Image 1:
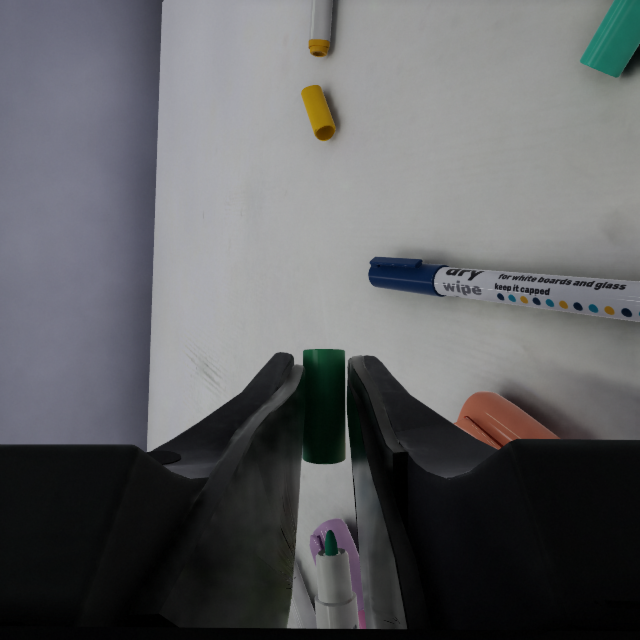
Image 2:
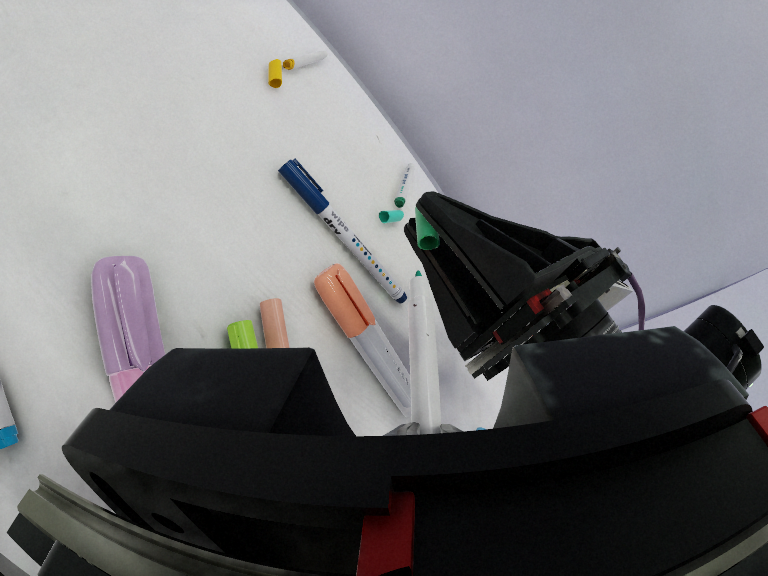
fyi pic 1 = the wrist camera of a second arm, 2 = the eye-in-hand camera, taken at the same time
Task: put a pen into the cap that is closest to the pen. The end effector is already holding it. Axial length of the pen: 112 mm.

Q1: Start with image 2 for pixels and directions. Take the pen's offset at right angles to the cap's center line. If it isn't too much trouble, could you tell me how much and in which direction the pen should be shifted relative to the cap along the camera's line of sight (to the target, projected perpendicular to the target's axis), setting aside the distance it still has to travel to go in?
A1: 2.0 mm away from the camera
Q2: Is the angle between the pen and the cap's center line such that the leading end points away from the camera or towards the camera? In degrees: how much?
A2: towards, 6°
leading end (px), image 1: (329, 529)
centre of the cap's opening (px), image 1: (324, 460)
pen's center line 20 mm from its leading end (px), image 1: (336, 603)
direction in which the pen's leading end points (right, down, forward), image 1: [-0.09, -0.99, 0.13]
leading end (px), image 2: (418, 270)
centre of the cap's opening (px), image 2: (428, 242)
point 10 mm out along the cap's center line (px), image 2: (430, 256)
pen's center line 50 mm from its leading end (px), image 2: (423, 366)
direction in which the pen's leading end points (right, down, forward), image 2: [0.00, -0.84, 0.54]
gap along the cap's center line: 20.8 mm
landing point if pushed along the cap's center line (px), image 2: (415, 241)
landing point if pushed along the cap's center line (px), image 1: (329, 456)
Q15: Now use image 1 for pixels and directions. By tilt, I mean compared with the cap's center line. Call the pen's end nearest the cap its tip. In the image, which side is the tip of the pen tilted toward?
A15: Left
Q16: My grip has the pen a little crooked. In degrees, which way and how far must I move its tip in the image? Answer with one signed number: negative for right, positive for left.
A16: -5°
